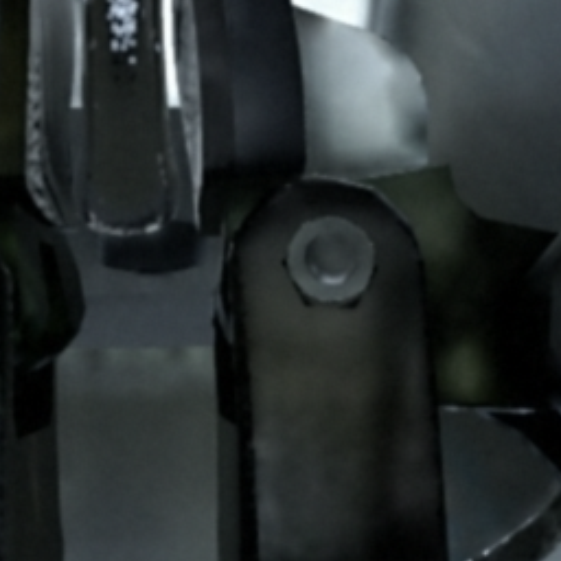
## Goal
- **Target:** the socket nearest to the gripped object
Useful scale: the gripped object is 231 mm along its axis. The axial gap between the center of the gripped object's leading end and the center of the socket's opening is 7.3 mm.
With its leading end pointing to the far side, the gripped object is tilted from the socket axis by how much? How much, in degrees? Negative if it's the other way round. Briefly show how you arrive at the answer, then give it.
Leading end at [127, 218]
50 mm back along its center line: [125, 120]
If it were straight, that would be at [132, 109]
The difference has a component of 11.8 px to the near side
At about 5.55 px/mm, that's 11.8 / 5.55 = 2.1 mm
Its tail end leans asin(2.1 / 50) = 2° that way, so its leading end points to the far side
Final answer: 2

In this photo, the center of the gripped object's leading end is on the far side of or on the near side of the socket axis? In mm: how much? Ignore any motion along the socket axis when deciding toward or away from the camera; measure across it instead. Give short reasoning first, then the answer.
Leading end at [127, 218], socket at [154, 245]
Gap along the axis ≈ 7.3 mm
Pushed straight in, it lands at [126, 230]
Its miss has a component of 13.3 px to the far side
Scale that way ≈ 4.24 px/mm
Offset = 13.3 / 4.24 = 3.1 mm
Final answer: 3.1 mm to the far side

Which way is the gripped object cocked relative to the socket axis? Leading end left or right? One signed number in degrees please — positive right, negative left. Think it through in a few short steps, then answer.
Leading end at [127, 218]
50 mm back along its center line: [125, 120]
If it were straight, that would be at [132, 109]
The difference has a component of 5.9 px left
At about 6.33 px/mm, that's 5.9 / 6.33 = 0.9 mm
Its tail end leans asin(0.9 / 50) = 1° that way, so its leading end points right
Final answer: 1
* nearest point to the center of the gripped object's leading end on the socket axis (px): [155, 235]
